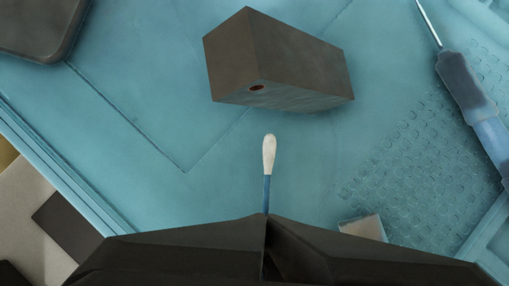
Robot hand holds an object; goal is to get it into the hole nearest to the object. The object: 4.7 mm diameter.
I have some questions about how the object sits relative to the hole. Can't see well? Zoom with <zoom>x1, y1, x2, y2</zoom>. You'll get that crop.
<zoom>180, 30, 350, 200</zoom>
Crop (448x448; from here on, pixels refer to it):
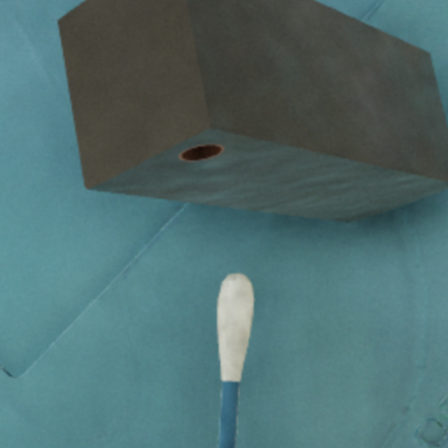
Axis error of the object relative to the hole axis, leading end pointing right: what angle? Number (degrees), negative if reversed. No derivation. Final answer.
14.1
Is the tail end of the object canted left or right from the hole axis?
left
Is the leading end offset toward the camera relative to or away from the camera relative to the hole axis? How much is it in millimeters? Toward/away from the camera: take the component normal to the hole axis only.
away, 2 mm
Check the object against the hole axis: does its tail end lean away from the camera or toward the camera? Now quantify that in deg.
toward, 1.6 degrees
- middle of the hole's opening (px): (201, 152)
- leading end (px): (237, 273)
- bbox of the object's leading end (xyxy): [222, 269, 252, 276]
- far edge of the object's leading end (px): (238, 276)
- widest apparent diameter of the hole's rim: 41 px
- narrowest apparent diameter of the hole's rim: 13 px
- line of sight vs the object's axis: 78.2 degrees
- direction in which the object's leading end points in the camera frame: [0.07, -0.98, 0.17]
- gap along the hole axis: 17 mm
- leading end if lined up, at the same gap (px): (224, 272)
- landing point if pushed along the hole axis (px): (215, 155)
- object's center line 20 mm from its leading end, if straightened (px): (266, 422)
